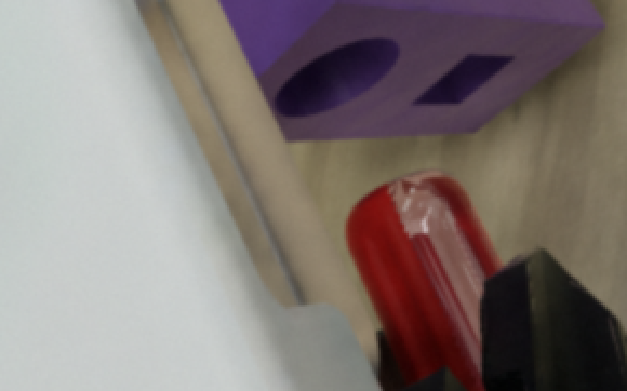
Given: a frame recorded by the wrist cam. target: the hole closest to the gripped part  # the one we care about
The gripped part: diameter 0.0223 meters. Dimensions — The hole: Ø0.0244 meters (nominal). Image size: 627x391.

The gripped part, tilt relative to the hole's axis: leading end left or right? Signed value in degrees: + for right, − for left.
3
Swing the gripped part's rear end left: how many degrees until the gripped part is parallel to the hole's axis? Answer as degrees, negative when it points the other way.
-3
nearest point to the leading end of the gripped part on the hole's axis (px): x=395, y=190
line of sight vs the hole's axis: 68°
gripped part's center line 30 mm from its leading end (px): x=472, y=358
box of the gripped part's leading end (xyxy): [344, 162, 445, 217]
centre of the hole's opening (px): x=337, y=78
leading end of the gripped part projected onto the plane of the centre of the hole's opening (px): x=336, y=79
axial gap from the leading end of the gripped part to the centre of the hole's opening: 23 mm
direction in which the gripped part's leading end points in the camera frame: [-0.39, -0.81, 0.43]
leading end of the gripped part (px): x=394, y=190
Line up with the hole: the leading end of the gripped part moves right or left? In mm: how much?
0 mm
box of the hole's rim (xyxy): [274, 37, 399, 117]
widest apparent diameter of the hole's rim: 138 px
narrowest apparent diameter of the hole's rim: 53 px
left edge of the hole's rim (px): x=276, y=111
